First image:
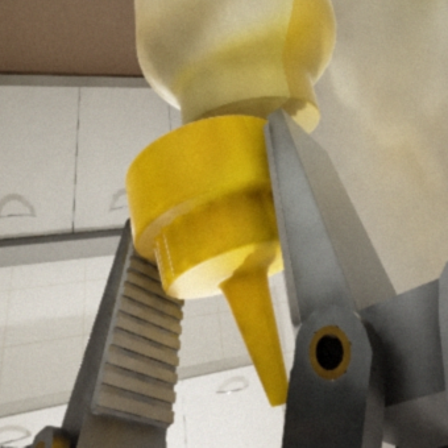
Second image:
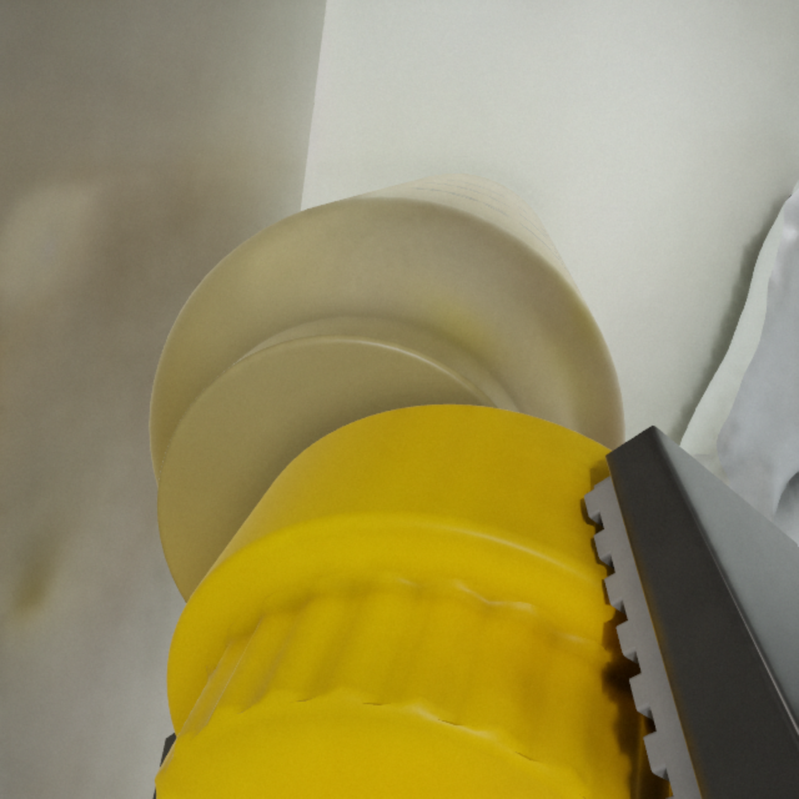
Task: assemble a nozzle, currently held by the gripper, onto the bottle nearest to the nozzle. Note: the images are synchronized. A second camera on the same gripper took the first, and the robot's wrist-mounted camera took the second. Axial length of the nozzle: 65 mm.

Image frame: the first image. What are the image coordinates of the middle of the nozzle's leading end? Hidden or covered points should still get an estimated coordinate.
(209, 168)
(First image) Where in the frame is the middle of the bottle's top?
(252, 132)
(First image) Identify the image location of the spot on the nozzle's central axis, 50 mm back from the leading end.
(260, 334)
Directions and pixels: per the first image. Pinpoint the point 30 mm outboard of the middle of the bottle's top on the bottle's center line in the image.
(266, 215)
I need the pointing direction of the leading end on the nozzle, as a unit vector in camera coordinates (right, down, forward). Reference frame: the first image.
[-0.30, -0.78, 0.56]
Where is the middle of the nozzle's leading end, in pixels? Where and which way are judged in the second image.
(474, 618)
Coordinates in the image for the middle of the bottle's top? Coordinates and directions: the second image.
(345, 529)
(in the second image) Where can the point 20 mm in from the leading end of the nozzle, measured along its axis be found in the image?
(434, 762)
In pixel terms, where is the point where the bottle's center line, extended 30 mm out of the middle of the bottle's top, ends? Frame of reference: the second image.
(290, 659)
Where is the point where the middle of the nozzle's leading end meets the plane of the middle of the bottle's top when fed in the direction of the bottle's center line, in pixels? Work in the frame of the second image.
(477, 565)
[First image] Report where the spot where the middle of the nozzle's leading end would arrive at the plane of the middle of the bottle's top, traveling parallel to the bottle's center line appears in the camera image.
(205, 131)
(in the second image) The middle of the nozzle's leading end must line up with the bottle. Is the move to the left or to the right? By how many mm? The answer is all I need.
left, 17.2 mm
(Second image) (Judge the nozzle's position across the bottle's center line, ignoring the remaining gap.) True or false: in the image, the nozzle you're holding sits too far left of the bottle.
False
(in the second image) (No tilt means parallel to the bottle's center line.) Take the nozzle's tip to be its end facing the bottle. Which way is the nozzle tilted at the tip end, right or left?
Right
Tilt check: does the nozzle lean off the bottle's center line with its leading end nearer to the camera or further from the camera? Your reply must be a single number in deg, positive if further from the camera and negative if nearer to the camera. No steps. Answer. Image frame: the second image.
-13
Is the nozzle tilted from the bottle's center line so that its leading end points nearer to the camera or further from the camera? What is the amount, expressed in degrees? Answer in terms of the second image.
nearer, 13°
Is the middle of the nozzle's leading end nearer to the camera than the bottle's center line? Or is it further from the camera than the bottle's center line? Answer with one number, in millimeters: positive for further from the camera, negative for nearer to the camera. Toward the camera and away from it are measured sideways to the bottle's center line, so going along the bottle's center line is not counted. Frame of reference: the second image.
0.5
